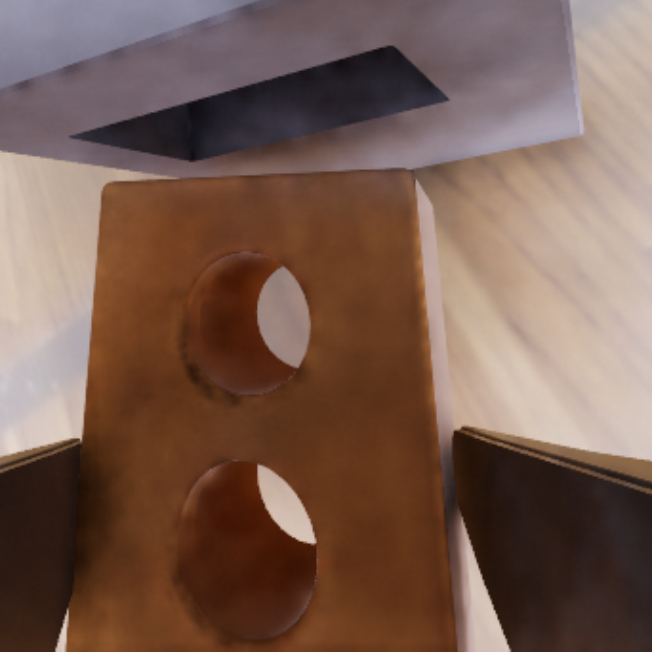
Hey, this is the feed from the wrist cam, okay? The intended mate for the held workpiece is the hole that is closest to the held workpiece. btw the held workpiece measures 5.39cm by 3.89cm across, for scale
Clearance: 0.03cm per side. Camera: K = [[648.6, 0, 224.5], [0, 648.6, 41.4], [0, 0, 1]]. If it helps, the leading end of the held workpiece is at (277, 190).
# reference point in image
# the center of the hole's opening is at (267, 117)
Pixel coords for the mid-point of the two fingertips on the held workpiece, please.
(262, 459)
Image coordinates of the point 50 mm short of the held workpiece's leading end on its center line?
(281, 502)
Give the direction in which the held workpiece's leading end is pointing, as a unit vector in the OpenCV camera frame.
[0.01, -0.94, 0.35]
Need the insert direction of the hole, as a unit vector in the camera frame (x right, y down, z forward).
[-0.13, -0.93, 0.36]
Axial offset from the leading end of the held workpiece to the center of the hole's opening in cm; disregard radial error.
1.00 cm
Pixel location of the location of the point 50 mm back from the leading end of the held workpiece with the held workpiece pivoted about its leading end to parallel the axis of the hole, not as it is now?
(325, 500)
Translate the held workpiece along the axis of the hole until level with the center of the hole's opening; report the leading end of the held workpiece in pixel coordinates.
(269, 138)
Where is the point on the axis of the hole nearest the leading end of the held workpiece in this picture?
(276, 176)
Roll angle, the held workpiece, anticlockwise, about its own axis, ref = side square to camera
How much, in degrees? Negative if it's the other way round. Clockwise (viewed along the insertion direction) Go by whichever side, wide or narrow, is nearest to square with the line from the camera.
16
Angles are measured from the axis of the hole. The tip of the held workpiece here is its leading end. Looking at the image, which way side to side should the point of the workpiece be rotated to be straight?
Left
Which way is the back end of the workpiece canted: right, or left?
It's canted left.
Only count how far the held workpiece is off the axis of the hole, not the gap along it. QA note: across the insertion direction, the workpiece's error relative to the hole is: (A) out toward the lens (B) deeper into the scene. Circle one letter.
B
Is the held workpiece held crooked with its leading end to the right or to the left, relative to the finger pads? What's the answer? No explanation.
right
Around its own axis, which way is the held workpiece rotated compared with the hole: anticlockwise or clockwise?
clockwise
